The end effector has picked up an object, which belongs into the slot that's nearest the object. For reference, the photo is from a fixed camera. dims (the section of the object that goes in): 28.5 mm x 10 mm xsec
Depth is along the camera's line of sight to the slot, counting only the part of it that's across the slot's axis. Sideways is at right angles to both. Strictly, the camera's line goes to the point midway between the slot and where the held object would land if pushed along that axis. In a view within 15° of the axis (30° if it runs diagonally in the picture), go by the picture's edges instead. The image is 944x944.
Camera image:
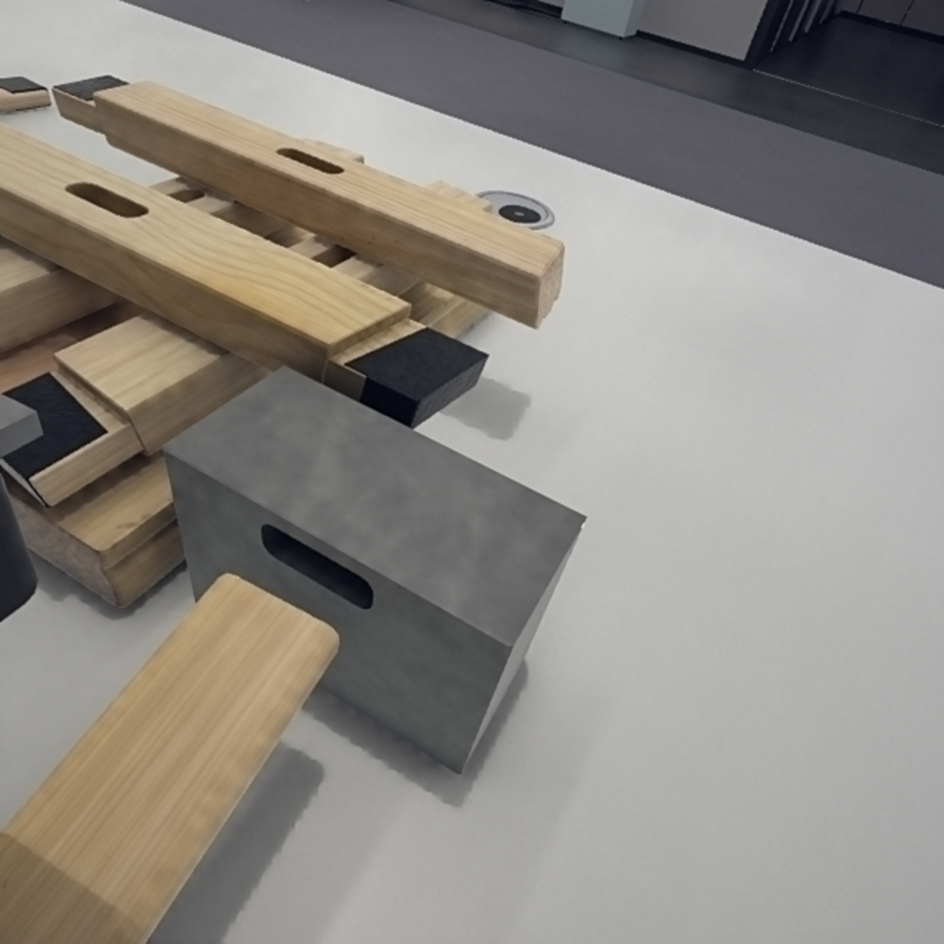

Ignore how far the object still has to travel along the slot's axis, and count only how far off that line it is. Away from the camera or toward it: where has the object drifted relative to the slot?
Away from it
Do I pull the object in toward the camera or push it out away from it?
Pull it in toward the camera, 1.4 mm.
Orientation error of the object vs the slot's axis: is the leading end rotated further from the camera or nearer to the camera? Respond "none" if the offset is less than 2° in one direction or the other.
Nearer
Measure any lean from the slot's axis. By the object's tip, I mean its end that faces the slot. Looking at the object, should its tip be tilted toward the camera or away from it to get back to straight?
away
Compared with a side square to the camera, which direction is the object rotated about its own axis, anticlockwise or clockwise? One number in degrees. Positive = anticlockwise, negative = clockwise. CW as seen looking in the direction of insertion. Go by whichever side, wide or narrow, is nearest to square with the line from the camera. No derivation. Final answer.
20
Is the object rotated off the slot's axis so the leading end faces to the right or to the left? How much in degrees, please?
7° left
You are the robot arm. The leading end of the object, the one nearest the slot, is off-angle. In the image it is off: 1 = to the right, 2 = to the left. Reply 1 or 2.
2
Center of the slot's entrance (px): (315, 566)
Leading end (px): (283, 607)
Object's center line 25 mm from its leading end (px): (199, 717)
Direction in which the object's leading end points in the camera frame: [0.43, -0.67, 0.60]
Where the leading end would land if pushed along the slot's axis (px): (317, 572)
